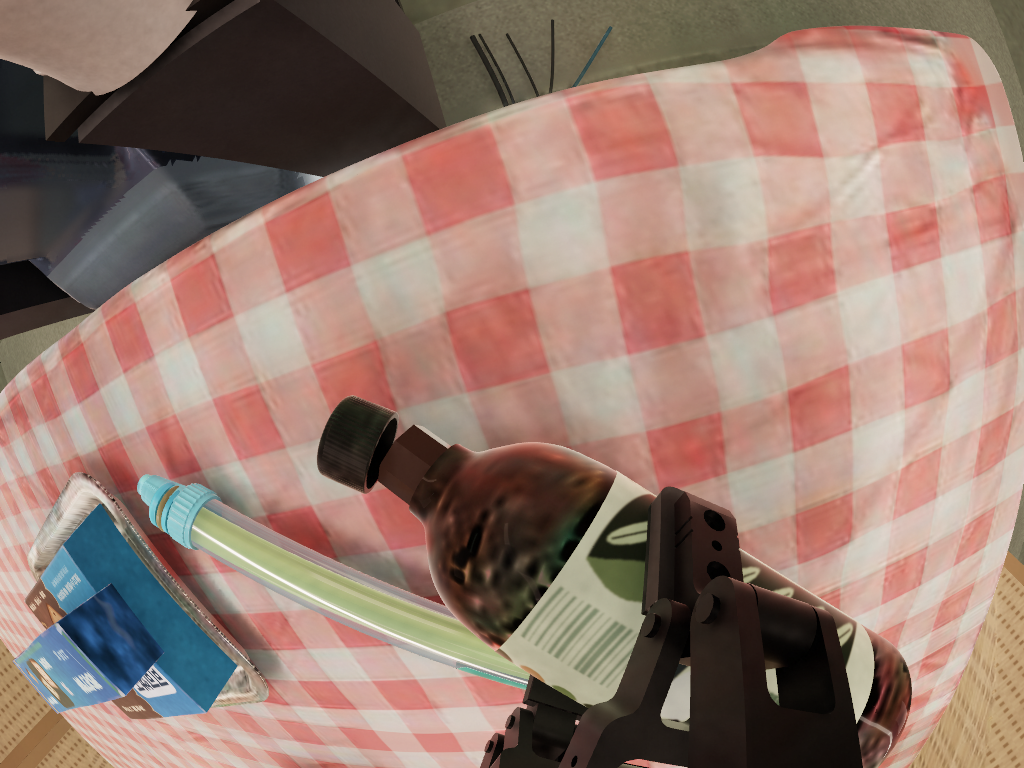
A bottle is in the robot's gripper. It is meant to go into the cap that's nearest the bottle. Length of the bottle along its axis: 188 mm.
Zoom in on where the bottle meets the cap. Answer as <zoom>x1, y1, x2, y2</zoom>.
<zoom>290, 350, 650, 710</zoom>
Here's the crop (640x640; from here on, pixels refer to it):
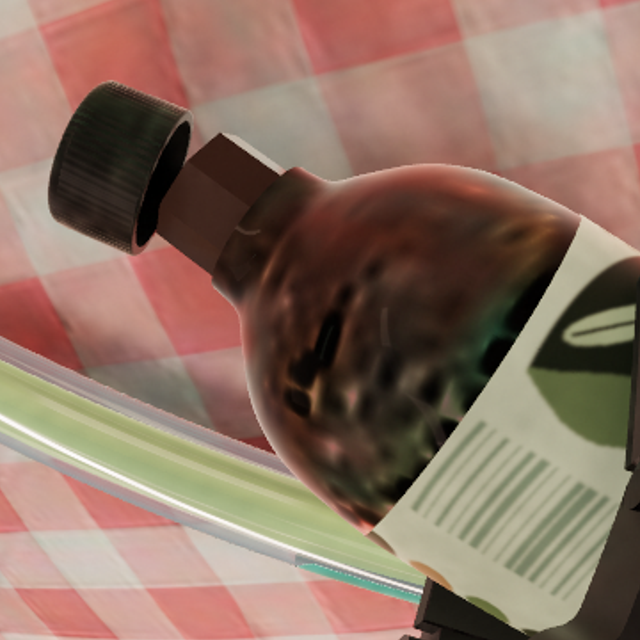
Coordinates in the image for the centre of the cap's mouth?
(163, 184)
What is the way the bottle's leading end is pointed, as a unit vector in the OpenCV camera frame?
[-0.82, -0.52, 0.22]
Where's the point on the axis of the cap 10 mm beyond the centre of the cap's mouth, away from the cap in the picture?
(214, 204)
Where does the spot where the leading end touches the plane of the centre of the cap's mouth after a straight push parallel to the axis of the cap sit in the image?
(168, 172)
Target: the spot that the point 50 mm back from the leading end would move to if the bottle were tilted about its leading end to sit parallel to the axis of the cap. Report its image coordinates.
(456, 279)
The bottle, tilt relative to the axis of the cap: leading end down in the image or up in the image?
up
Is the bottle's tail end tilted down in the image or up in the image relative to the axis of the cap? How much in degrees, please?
down, 14 degrees
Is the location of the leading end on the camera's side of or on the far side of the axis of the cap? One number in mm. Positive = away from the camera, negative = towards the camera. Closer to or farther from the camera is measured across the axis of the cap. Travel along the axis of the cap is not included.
0
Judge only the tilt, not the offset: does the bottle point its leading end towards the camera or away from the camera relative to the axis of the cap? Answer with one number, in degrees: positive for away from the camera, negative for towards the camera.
10
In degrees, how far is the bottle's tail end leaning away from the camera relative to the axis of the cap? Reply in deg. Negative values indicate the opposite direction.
-10
